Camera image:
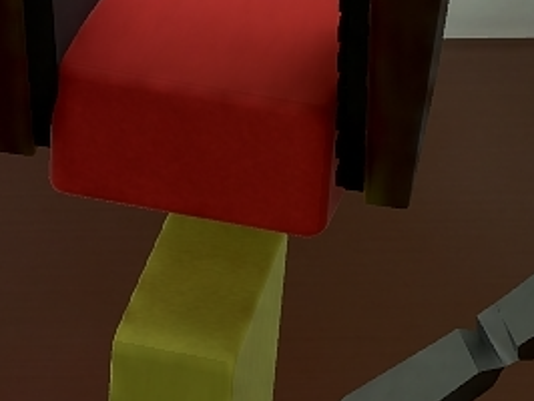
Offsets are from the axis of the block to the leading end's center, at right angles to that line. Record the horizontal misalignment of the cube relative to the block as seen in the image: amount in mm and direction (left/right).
0.8 mm right
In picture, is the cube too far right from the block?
Yes
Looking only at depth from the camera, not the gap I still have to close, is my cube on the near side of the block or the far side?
It's on the far side.
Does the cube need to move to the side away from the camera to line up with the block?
No
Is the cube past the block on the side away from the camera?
Yes
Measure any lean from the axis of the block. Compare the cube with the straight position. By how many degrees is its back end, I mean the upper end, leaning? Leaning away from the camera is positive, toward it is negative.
+4.8°
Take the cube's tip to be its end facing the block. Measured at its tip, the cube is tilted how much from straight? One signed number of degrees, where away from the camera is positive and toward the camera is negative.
-4.8°
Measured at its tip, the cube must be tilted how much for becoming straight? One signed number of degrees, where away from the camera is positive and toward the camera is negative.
+4.8°
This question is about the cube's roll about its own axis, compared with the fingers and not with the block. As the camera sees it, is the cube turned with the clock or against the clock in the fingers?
with
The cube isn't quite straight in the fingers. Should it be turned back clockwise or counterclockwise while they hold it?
It should be turned back counterclockwise, 4.4 degrees.
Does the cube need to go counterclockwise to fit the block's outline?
Yes
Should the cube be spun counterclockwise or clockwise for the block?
Counterclockwise
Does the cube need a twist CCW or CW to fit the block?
It needs a 2.3° twist CCW.
